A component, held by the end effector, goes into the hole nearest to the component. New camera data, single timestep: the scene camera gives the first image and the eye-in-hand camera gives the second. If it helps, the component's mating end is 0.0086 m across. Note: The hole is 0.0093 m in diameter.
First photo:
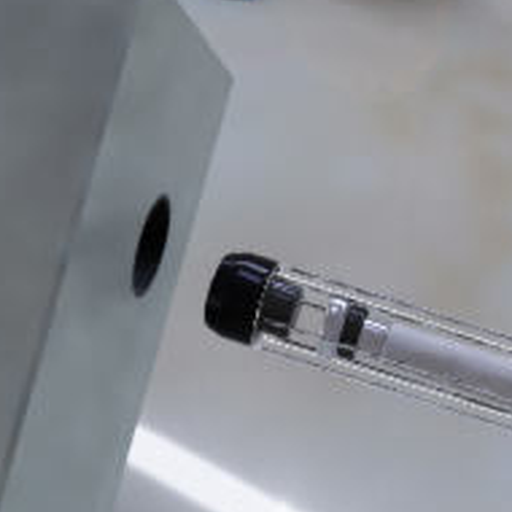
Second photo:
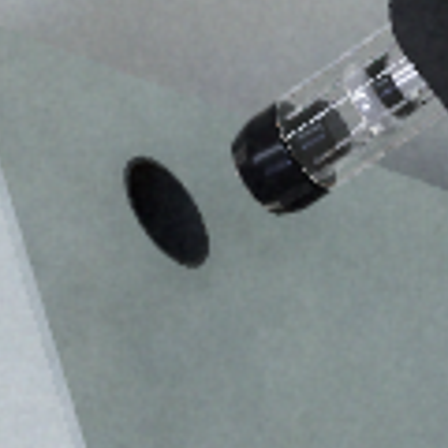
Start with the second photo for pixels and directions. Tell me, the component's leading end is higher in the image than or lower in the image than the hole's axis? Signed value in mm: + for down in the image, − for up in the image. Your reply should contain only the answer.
2.0
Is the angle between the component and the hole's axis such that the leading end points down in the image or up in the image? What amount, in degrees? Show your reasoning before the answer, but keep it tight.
Leading end at (257, 177)
10 mm back along its center line: (355, 110)
If it were straight, that would be at (353, 108)
The difference has a component of 3.5 px down in the image
At about 12.49 px/mm, that's 3.5 / 12.49 = 0.3 mm
Its tail end leans asin(0.3 / 10) = 2° that way, so its leading end points up in the image
Answer: 2° up
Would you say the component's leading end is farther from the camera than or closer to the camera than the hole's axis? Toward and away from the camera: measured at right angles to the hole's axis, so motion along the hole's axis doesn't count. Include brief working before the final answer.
The second photo: leading end at (257, 177), hole at (167, 211)
The first photo: leading end at (216, 288), hole at (152, 246)
Let g be the gap along the axis, d the offset away from the second photo's camera, and s the offset downward in the second photo
s ≈ 2.0 mm
In the second photo it looks 7.3 mm out along the axis: 0.9 g + 0.44 d = 7.3
In the first photo it looks 2.3 mm across the axis (down is positive): 0.9 d + 0.44 s = 2.3
Solving: g = 7.3 mm, d = 1.6 mm
Answer: Farther
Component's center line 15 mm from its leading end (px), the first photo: (365, 337)
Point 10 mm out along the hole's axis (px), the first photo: (251, 274)
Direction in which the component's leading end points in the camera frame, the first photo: [-0.95, -0.31, 0.04]
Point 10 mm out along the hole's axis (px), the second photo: (262, 142)
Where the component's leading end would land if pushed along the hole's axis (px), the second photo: (188, 226)
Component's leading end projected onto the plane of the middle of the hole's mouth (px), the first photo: (142, 268)
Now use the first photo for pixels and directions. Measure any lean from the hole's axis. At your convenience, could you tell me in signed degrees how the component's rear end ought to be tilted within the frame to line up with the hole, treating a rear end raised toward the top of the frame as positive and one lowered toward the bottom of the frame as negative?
+2°
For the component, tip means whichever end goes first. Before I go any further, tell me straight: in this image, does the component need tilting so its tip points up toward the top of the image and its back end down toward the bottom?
No
